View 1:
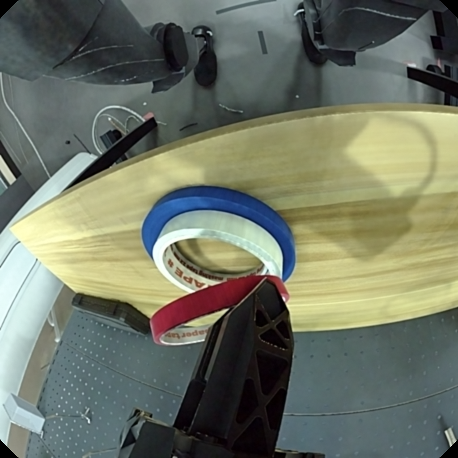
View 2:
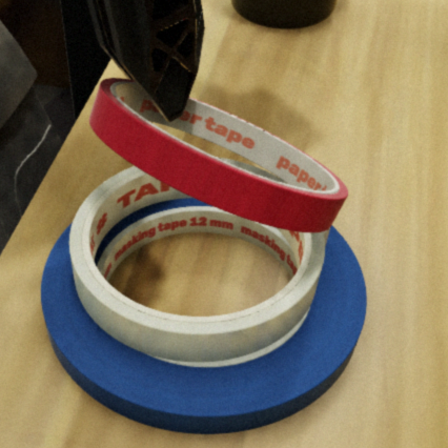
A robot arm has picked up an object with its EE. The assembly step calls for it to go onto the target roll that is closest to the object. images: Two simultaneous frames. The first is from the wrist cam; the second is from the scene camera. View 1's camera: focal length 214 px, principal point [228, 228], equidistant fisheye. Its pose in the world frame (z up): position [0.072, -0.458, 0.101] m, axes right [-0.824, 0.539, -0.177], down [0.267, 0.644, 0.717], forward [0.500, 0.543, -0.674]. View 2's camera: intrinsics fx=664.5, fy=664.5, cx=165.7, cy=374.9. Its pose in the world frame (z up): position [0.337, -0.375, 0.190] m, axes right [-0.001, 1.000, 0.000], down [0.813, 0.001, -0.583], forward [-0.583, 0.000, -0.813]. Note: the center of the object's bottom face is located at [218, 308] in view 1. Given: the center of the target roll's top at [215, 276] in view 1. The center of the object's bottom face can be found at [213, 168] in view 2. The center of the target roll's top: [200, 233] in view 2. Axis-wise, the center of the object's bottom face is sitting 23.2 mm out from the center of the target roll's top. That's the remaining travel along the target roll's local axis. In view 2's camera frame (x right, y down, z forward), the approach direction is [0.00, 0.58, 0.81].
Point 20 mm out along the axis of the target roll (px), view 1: [209, 302]
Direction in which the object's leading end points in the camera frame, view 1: [-0.33, -0.76, 0.56]
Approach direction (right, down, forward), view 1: [0.18, -0.72, 0.67]
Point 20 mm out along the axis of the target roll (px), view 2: [202, 187]
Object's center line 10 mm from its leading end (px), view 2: [225, 139]
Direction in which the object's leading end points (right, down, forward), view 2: [-0.37, 0.78, 0.50]
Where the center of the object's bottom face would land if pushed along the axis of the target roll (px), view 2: [209, 222]
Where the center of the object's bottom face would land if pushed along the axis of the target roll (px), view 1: [225, 277]
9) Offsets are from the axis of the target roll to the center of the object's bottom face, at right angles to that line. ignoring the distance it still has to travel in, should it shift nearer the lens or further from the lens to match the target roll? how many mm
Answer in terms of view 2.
nearer the lens, 5.8 mm
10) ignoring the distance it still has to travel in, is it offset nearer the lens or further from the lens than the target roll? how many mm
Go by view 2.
further from the lens, 5.8 mm
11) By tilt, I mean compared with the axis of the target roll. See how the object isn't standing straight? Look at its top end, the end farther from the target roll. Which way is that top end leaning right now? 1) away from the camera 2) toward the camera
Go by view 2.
1
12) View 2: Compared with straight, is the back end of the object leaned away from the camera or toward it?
Away from the camera
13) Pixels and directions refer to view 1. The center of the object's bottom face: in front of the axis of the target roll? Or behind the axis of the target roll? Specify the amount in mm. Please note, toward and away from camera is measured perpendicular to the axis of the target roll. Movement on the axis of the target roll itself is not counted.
In front, 1.1 mm
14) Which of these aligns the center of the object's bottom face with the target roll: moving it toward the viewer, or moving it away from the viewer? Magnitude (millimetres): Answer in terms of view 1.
Away, 1.1 mm
